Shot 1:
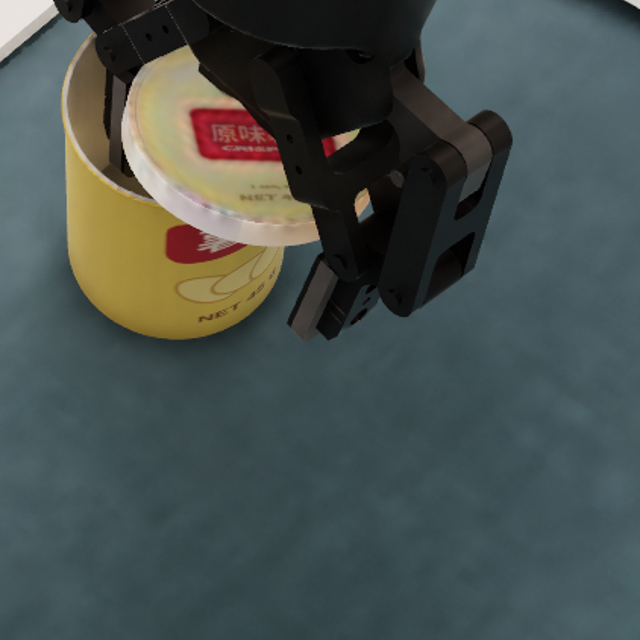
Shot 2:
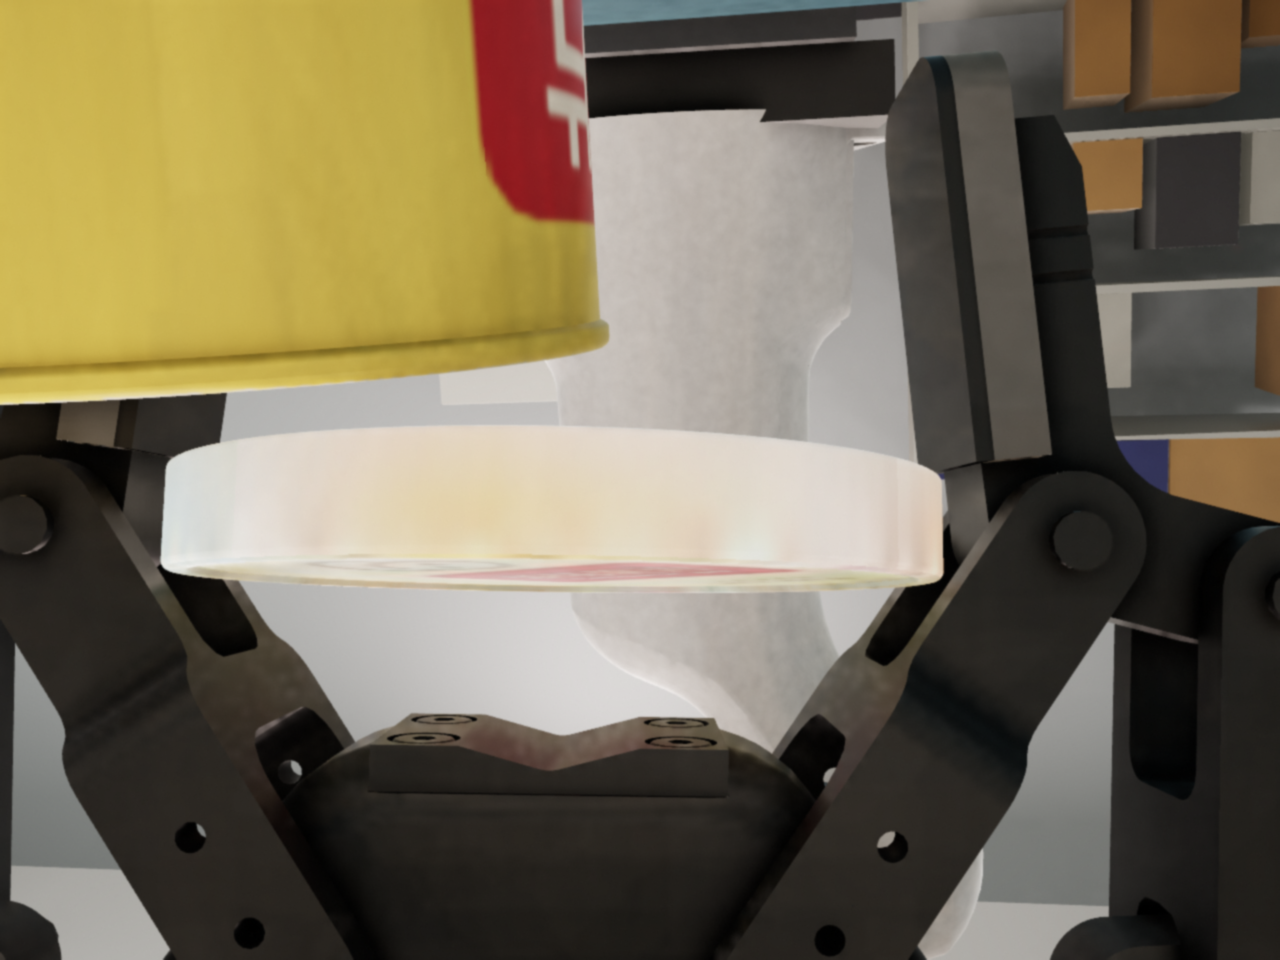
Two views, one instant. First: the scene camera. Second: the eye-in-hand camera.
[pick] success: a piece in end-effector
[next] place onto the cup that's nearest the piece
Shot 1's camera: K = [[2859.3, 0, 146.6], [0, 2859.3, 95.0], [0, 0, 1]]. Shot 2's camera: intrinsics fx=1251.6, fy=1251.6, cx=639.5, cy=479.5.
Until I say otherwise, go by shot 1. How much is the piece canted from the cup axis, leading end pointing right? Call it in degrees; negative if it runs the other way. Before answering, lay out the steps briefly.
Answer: Leading end at [250, 146]
10 mm back along its center line: [258, 121]
If it were straight, that would be at [252, 128]
The difference has a component of 5.7 px right
At about 3.75 px/mm, that's 5.7 / 3.75 = 1.5 mm
Its tail end leans asin(1.5 / 10) = 9° that way, so its leading end points left
=> -9
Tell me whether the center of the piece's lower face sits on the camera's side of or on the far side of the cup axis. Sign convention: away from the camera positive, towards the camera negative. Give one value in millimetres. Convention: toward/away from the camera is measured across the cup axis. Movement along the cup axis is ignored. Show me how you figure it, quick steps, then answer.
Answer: Shot 1: leading end at [250, 146], cup at [182, 101]
Shot 2: leading end at [561, 486], cup at [249, 364]
Let g be the gap along the axis, d the offset away from shot 1's camera, and s the offset to the right in shot 1
s ≈ 19.4 mm
In shot 1 it looks -11.4 mm out along the axis: 0.5 g + 0.86 d - 0.02 s = -11.4
In shot 2 it looks 13.5 mm out along the axis: 1.0 g + 0.03 d + 0.05 s = 13.5
Solving: g = 13.1 mm, d = -20.4 mm
=> -20.4
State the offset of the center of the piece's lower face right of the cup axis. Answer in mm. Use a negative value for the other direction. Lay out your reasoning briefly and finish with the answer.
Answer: Leading end at [250, 146], cup at [182, 101]
Gap along the axis ≈ 13.2 mm
Pushed straight on, it lands at [248, 170]
Its miss has a component of 70.5 px right
Scale that way ≈ 3.63 px/mm
Offset = 70.5 / 3.63 = 19.4 mm
=> 19.4
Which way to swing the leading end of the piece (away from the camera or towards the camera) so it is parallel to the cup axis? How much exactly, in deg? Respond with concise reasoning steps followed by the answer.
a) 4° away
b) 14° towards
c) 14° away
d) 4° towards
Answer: Leading end at [250, 146]
10 mm back along its center line: [258, 121]
If it were straight, that would be at [252, 128]
The difference has a component of 8.1 px away from the camera
At about 3.25 px/mm, that's 8.1 / 3.25 = 2.5 mm
Its tail end leans asin(2.5 / 10) = 14° that way, so its leading end points towards the camera
=> c
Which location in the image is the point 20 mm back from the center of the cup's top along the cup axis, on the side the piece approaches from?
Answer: [184, 64]
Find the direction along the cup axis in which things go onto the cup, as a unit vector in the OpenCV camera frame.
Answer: [-0.01, 0.50, 0.86]
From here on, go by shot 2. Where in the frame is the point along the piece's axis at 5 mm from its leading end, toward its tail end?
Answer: [560, 538]
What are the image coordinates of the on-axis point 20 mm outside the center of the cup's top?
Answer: [270, 574]
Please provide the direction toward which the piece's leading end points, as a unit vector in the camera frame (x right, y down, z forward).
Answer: [0.01, -0.99, 0.12]
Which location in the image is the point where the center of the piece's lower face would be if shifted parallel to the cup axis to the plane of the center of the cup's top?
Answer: [552, 347]
